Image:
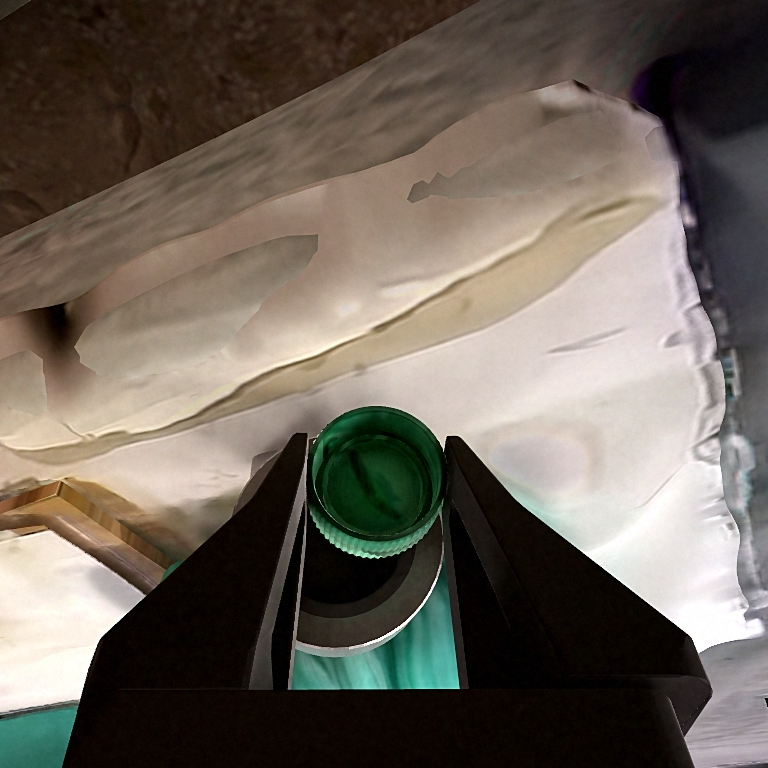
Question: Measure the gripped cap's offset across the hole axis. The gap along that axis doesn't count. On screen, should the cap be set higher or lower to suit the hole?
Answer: lower
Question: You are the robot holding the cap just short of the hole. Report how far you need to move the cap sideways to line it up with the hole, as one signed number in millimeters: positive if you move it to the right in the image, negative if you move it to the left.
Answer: -8.3 mm
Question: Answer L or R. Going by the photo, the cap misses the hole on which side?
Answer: R
